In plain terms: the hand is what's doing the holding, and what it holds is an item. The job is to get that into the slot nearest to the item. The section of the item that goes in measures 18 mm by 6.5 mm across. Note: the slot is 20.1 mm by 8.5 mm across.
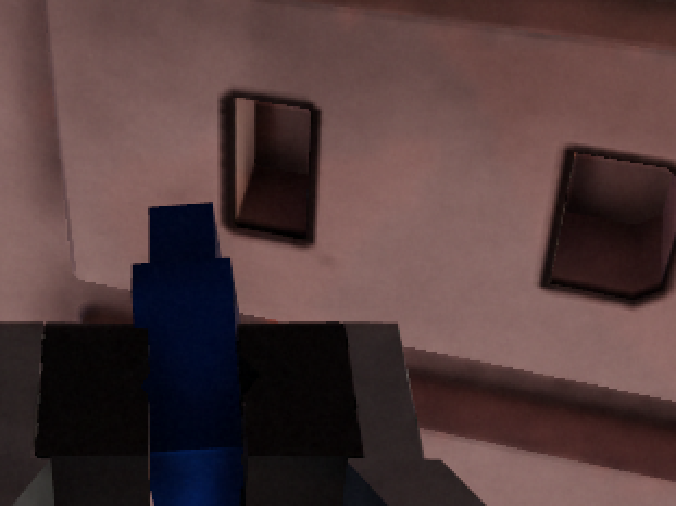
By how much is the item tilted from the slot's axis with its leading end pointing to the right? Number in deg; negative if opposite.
-16
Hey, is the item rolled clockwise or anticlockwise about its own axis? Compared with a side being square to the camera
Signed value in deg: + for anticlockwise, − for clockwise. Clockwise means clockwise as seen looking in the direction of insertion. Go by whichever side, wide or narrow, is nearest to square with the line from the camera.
6
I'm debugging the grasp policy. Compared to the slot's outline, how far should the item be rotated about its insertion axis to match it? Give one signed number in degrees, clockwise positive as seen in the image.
6°
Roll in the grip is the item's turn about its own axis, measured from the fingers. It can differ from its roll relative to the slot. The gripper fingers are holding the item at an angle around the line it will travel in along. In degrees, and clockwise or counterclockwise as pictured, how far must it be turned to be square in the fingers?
7 degrees, clockwise
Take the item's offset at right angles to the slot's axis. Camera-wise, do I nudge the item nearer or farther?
farther
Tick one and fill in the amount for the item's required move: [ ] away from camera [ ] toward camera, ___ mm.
Away from camera, 2 mm
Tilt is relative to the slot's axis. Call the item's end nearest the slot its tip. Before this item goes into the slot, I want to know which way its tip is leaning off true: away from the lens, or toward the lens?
Away from the lens
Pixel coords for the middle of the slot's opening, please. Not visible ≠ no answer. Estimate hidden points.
(270, 171)
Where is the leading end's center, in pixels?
(191, 265)
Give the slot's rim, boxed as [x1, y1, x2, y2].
[232, 97, 310, 240]
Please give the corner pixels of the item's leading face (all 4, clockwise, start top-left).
(148, 207), (212, 201), (231, 318), (171, 324)
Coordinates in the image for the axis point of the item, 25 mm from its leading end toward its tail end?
(199, 473)
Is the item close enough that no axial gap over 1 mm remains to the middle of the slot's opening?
No
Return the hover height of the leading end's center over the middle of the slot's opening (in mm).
19 mm
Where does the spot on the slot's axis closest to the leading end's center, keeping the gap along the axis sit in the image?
(230, 293)
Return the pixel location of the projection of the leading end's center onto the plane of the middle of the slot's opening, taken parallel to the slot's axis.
(234, 144)
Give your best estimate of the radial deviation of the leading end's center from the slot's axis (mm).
5 mm
